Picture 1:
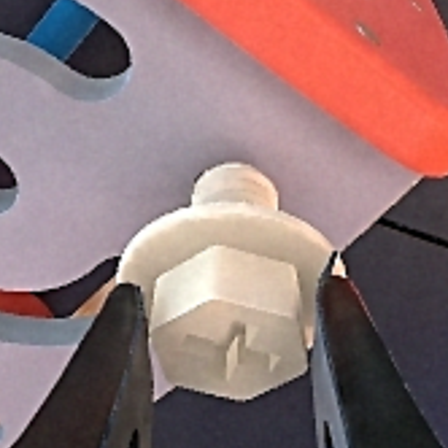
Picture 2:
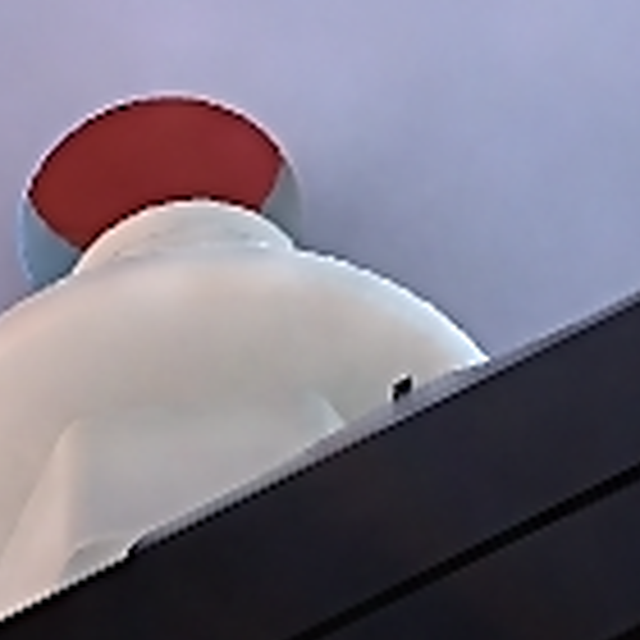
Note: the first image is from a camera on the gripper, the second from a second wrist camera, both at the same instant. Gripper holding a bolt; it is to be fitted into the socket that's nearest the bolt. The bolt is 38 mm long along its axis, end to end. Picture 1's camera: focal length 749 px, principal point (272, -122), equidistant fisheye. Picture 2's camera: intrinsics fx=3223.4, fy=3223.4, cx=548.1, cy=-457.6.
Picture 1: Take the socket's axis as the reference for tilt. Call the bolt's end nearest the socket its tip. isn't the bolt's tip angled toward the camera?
yes
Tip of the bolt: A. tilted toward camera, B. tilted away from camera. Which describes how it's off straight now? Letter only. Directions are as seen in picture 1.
A
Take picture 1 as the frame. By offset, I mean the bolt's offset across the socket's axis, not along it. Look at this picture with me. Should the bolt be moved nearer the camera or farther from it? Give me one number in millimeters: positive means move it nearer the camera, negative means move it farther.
-3.7 mm
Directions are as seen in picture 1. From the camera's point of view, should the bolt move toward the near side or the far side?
Toward the far side.
